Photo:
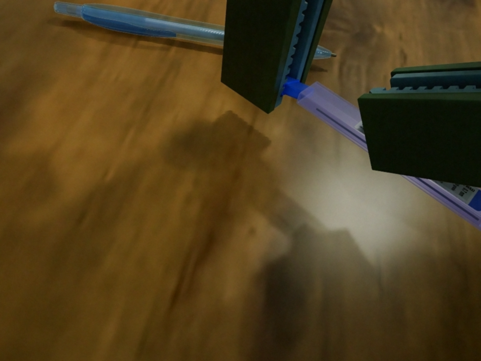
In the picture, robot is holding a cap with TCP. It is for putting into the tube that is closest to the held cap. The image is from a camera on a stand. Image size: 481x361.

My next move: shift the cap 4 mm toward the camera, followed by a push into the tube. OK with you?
No. Tilt the cap's back end 11° up in the image and 8° toward the camera, pivoting on its leading end. Twist it 19° clockwise, as seen from its back end. Then make that move, and push it straight in.
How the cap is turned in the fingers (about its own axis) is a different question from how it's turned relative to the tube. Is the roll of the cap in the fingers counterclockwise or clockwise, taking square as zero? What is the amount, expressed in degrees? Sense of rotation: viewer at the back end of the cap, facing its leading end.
counterclockwise, 18°
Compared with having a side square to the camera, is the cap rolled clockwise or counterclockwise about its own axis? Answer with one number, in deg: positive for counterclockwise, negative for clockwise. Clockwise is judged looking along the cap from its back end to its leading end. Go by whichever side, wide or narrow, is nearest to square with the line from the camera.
-18
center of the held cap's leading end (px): (307, 94)
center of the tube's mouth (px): (306, 92)
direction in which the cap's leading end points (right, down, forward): [0.75, 0.43, -0.51]
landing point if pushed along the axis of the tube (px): (309, 95)
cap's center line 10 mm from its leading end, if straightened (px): (286, 79)
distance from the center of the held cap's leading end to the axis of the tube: 4 mm
